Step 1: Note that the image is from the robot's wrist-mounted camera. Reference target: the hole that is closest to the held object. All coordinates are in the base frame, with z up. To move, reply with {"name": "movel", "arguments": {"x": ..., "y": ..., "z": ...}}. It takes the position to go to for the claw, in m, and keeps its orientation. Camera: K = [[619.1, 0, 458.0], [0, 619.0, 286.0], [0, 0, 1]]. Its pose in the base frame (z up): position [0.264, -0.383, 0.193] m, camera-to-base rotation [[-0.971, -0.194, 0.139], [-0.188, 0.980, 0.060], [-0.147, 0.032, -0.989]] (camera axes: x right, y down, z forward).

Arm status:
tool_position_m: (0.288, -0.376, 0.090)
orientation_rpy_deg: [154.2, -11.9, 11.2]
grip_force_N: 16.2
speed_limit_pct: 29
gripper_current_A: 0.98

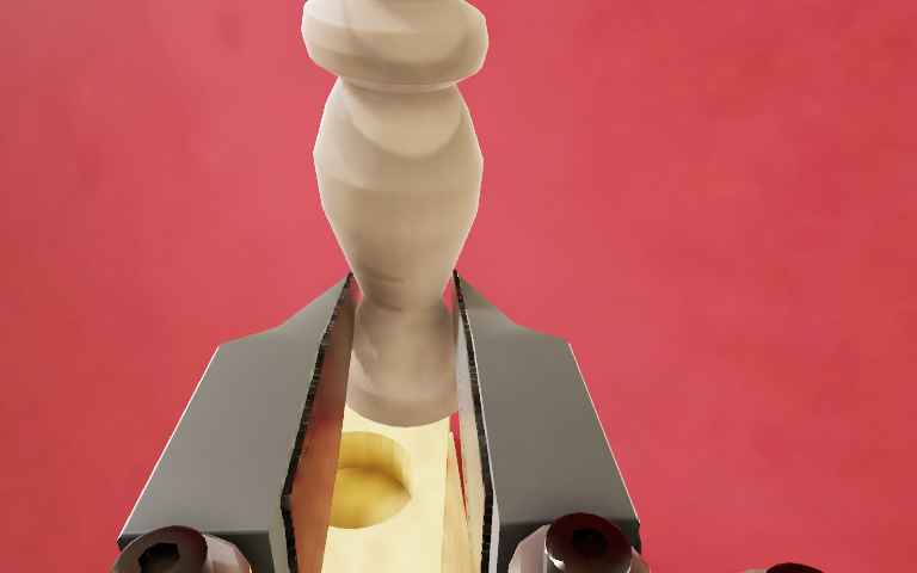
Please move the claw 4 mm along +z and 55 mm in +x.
{"name": "movel", "arguments": {"x": 0.343, "y": -0.376, "z": 0.094}}

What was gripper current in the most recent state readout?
0.98 A
